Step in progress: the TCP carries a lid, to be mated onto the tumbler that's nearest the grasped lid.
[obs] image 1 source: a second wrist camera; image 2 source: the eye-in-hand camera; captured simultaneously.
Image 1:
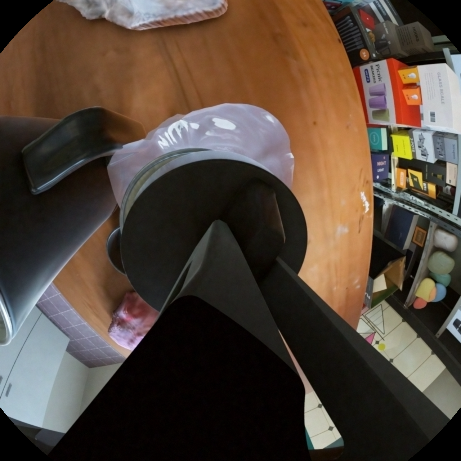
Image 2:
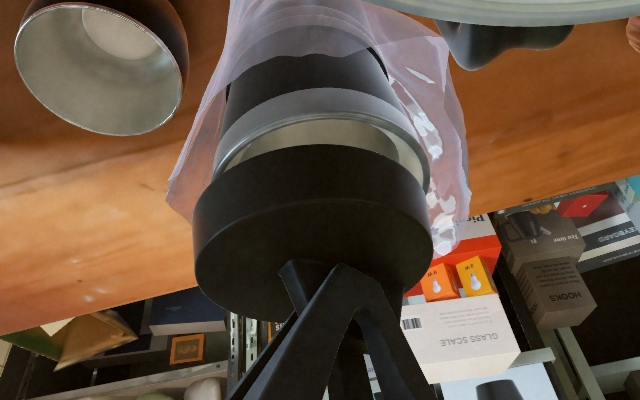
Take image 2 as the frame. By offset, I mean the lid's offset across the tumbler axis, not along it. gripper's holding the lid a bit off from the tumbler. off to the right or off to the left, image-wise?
to the left
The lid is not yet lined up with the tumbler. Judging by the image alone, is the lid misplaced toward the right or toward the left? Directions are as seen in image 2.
Toward the left
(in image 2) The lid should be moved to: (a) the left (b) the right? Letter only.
b
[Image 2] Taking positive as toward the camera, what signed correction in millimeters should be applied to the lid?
+7.2 mm
